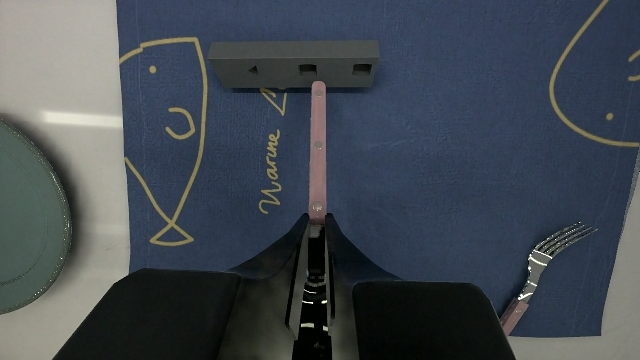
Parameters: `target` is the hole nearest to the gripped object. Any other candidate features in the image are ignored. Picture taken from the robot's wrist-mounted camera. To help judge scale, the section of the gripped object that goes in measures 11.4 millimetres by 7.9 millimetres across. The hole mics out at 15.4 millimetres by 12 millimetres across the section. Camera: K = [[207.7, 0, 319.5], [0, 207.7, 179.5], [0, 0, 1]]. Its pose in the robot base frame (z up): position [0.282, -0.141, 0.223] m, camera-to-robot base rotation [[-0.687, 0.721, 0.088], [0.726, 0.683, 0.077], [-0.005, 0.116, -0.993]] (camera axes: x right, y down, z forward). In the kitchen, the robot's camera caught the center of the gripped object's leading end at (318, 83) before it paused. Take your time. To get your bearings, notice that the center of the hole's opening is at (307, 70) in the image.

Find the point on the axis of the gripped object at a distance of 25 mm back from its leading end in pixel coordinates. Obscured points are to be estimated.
(318, 109)
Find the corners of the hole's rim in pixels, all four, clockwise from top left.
(297, 64), (316, 64), (316, 75), (299, 75)
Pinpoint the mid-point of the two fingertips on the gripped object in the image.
(317, 209)
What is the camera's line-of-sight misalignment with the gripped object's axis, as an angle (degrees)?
47
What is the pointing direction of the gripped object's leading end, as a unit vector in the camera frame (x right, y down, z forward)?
[0.01, -0.95, 0.31]
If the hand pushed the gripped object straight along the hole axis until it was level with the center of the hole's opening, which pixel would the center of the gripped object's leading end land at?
(318, 70)
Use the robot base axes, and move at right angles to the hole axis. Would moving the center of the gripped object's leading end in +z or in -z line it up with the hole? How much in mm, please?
0.4 mm +z
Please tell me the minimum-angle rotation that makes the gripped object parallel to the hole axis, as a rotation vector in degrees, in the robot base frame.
[1, -1, 0]
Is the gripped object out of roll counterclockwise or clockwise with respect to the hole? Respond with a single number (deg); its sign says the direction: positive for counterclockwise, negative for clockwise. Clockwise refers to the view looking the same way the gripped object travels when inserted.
-7
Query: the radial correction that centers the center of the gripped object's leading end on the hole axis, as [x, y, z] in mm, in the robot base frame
[6.4, -7.3, 0.4]
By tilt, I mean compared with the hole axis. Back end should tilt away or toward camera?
toward
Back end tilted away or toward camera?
away
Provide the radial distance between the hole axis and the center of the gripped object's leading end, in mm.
9.7
